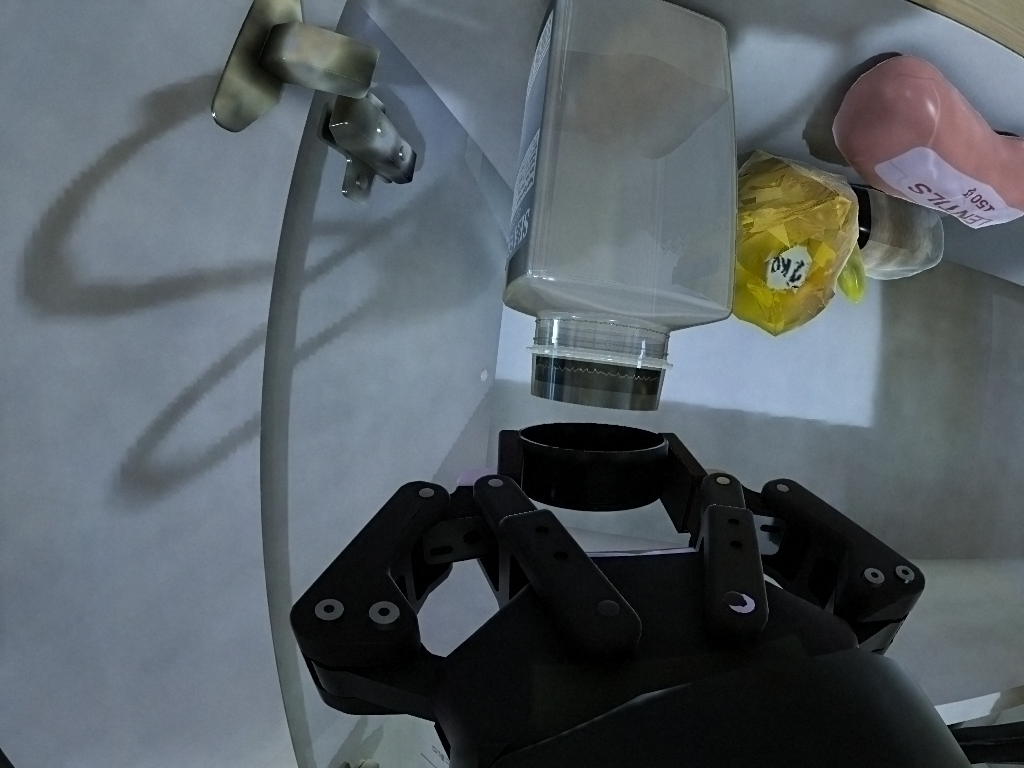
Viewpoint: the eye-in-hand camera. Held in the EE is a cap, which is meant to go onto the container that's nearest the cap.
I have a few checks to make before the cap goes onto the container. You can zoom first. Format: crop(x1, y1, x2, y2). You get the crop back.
crop(480, 320, 720, 560)
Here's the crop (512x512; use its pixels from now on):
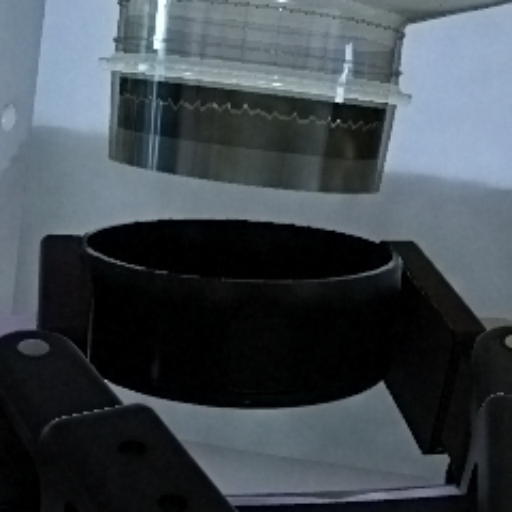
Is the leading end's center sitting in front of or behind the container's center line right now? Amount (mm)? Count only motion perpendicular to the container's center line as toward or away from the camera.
Hard to tell from this view: somewhere between 15.0 mm in front and 5.0 mm behind. A closer look or another angle would help.
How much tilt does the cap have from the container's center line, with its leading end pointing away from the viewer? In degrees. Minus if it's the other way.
-2
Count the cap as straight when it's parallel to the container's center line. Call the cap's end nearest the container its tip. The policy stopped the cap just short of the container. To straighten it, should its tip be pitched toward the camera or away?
Its tip should be pitched away from the camera.
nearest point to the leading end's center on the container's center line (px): (235, 235)
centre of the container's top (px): (243, 173)
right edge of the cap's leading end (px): (401, 253)
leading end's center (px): (239, 245)
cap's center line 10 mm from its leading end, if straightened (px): (231, 303)
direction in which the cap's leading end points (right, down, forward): [0.03, -1.00, -0.08]
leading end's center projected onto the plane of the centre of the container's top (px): (248, 178)
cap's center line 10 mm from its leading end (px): (236, 303)
